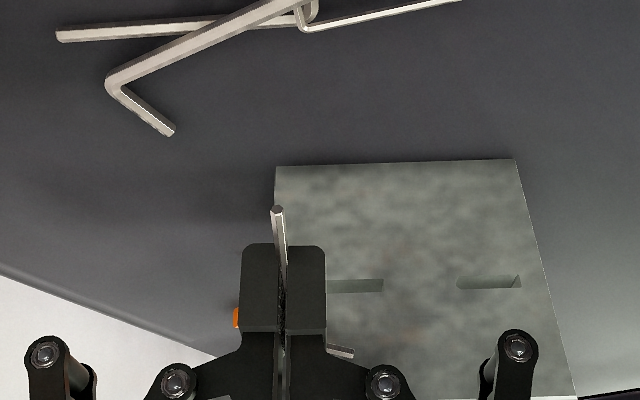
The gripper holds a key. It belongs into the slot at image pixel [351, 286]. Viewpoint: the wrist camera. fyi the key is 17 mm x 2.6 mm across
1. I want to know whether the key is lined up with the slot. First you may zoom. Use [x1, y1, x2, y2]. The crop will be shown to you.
[200, 150, 450, 400]
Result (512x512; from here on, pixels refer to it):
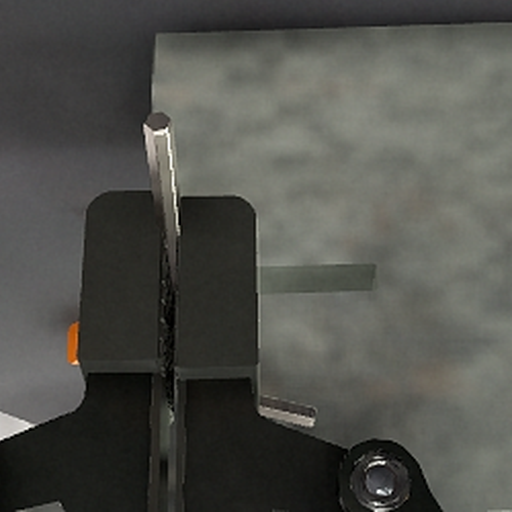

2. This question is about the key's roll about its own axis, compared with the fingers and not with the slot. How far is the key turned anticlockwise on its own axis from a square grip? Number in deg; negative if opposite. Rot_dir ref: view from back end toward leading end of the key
-15

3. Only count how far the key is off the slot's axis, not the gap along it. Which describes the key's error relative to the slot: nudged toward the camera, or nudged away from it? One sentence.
It's nudged toward the camera.

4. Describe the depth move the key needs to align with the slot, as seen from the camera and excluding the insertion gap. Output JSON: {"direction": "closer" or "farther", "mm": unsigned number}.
{"direction": "farther", "mm": 21.8}

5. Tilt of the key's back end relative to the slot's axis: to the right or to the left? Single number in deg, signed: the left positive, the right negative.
0

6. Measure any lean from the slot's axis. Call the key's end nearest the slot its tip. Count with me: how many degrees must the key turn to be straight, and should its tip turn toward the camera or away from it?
5 degrees, away from the camera.

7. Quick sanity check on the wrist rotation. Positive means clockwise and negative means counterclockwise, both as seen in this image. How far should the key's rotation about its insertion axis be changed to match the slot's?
-16°

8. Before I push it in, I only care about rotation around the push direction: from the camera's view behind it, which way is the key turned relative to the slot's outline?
Clockwise

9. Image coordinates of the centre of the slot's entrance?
[310, 278]

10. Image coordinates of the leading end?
[249, 406]

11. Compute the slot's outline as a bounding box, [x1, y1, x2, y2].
[244, 263, 378, 294]

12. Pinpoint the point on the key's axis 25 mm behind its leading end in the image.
[247, 308]

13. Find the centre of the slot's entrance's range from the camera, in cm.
16.6 cm

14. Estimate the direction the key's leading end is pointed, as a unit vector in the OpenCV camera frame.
[0.01, 0.62, 0.79]

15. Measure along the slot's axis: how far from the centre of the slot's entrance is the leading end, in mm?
10.2 mm

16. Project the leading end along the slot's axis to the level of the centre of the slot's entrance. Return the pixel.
[251, 431]
